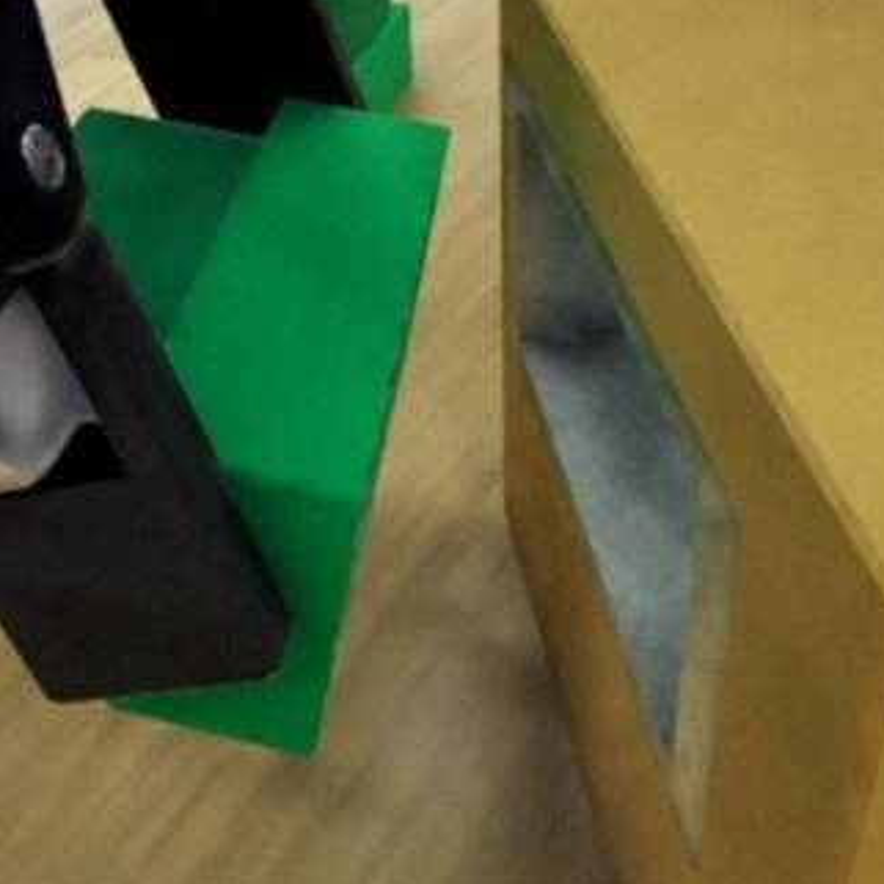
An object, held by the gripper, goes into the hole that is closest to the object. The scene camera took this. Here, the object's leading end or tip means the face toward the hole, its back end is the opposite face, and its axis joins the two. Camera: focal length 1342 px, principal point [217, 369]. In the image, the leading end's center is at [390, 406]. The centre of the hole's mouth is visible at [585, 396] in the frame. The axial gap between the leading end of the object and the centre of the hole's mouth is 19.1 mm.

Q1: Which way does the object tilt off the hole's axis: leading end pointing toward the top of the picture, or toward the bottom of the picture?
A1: Down
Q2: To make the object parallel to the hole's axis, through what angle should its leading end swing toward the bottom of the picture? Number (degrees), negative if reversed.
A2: -19
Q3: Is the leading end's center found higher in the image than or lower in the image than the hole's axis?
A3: Higher
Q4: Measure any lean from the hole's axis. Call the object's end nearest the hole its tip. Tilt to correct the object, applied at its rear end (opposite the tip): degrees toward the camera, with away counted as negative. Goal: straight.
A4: 4°
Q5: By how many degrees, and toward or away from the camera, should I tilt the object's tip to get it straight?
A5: 4 degrees, away from the camera.
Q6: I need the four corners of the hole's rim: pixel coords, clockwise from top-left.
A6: [519, 106], [700, 489], [671, 770], [519, 342]
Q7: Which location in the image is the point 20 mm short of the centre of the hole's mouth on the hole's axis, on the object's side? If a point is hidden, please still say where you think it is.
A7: [381, 420]
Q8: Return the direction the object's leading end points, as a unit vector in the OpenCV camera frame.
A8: [0.97, 0.20, -0.15]
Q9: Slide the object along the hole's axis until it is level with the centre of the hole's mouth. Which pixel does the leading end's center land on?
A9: [586, 383]
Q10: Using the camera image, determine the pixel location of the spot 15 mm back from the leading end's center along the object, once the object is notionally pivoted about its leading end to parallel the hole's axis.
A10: [238, 424]
